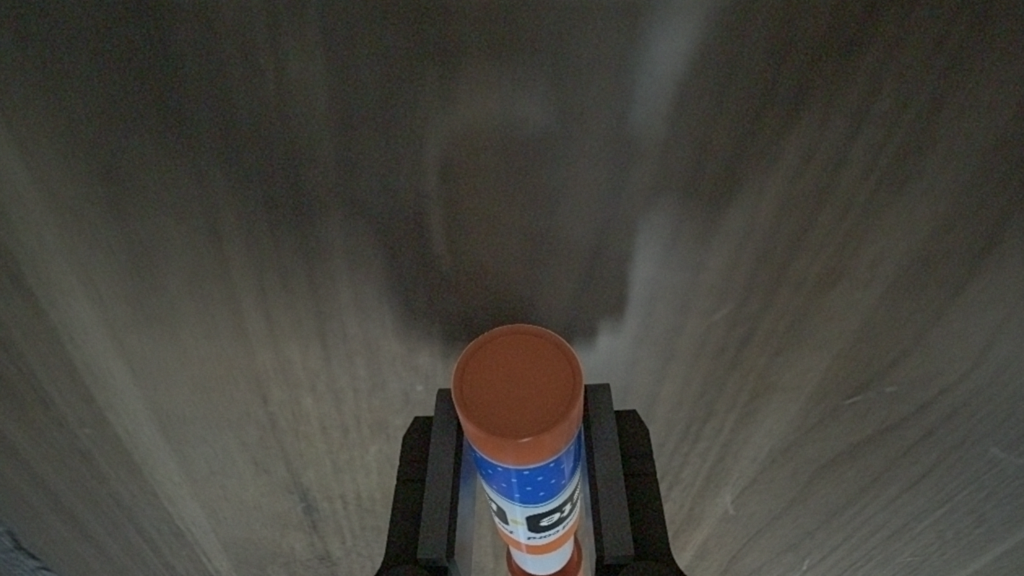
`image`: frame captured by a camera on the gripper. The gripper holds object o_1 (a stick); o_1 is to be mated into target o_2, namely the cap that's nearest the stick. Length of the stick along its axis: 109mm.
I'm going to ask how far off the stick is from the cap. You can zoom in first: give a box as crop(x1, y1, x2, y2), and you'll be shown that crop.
crop(420, 286, 710, 576)
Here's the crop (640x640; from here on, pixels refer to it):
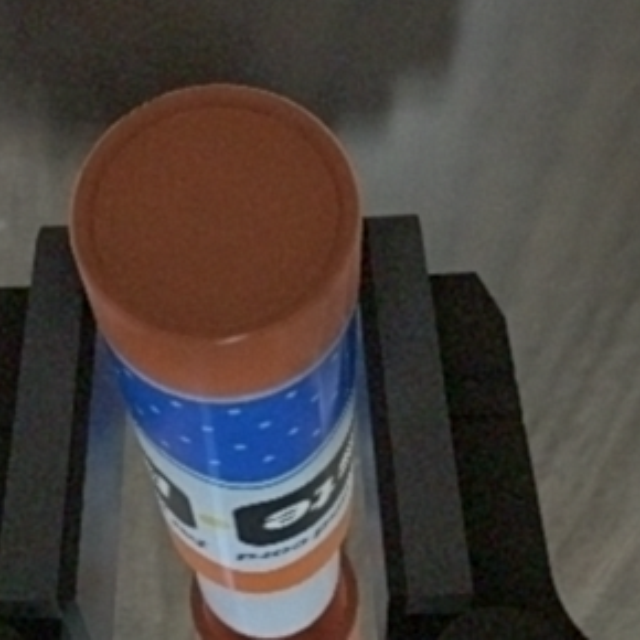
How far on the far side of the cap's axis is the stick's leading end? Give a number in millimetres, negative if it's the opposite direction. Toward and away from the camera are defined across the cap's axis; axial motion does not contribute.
1.7
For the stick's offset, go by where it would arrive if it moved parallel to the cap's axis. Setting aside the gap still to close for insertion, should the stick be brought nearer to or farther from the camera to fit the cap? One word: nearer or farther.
nearer
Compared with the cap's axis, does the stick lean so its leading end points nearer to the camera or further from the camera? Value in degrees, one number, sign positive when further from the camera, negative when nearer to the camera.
9.9
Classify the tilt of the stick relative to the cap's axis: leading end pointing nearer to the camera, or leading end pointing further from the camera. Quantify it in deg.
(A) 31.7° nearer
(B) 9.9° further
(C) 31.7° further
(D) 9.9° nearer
B
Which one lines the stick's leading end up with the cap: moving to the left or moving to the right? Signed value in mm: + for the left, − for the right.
-0.4
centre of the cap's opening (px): [274, 593]
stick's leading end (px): [267, 561]
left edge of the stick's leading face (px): [197, 569]
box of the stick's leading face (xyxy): [196, 489, 338, 638]
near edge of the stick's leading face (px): [276, 637]
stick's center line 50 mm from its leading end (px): [250, 446]
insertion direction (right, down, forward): [0.08, 0.72, 0.69]
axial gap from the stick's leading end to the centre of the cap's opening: 6.8 mm
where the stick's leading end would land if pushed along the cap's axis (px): [269, 582]
